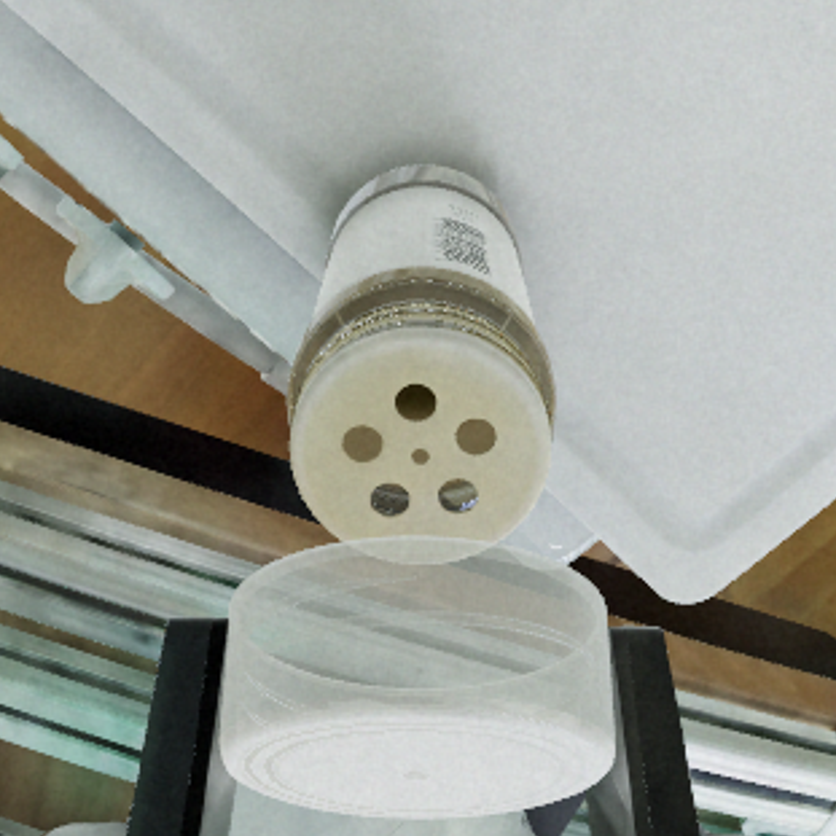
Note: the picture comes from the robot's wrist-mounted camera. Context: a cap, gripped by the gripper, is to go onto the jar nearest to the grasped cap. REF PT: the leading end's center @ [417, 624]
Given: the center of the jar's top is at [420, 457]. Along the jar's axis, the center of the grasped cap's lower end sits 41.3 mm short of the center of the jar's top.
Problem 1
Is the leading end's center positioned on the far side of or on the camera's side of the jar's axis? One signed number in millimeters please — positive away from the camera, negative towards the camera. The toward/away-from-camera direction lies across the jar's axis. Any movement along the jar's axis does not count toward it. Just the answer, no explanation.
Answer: 0.0
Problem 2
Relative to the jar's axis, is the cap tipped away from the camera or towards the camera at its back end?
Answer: away
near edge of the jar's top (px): [421, 333]
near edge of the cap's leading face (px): [418, 535]
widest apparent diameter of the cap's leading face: 378 px
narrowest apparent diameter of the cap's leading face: 153 px
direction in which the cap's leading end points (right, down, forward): [0.03, -0.84, 0.55]
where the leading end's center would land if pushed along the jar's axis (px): [419, 457]
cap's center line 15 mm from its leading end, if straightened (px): [416, 710]
